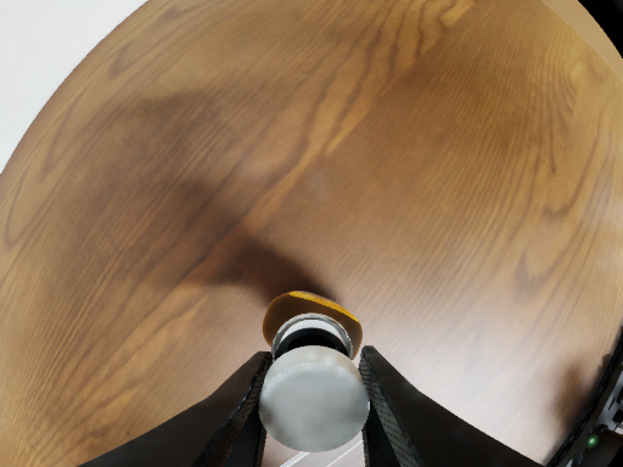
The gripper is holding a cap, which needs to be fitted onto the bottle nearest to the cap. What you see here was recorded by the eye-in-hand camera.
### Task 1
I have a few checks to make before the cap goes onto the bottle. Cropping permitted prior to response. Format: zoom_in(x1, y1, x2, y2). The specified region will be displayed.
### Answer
zoom_in(220, 250, 430, 460)
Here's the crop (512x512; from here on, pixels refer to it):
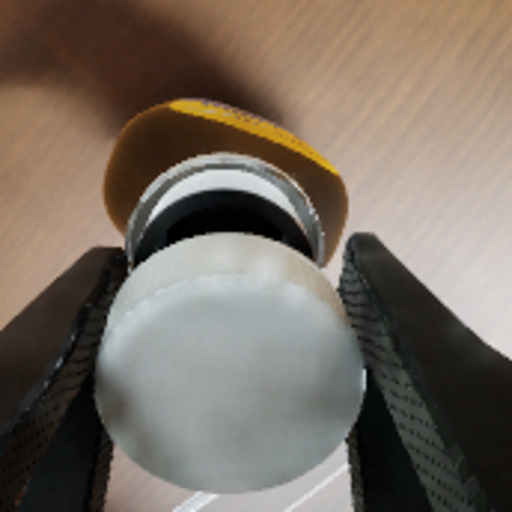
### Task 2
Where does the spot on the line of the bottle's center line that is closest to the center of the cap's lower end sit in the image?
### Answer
(223, 291)
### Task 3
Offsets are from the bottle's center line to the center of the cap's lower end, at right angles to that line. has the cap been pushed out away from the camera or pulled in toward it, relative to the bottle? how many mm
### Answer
pushed out away from the camera, 7 mm
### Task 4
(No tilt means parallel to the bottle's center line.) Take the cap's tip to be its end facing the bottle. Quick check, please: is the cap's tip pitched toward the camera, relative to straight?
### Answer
Yes
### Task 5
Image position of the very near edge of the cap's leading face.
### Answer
(229, 232)
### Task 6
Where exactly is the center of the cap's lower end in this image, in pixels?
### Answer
(227, 343)
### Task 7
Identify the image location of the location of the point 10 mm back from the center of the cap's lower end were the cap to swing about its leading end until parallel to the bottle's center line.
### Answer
(227, 375)
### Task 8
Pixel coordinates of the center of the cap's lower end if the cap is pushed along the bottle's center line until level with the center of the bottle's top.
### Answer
(227, 326)
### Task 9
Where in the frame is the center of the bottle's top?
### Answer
(223, 277)
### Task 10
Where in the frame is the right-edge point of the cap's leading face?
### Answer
(347, 340)
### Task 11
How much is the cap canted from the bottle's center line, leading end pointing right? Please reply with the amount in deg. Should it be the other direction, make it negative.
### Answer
-1
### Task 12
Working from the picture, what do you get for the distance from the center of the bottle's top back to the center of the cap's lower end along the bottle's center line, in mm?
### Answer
6
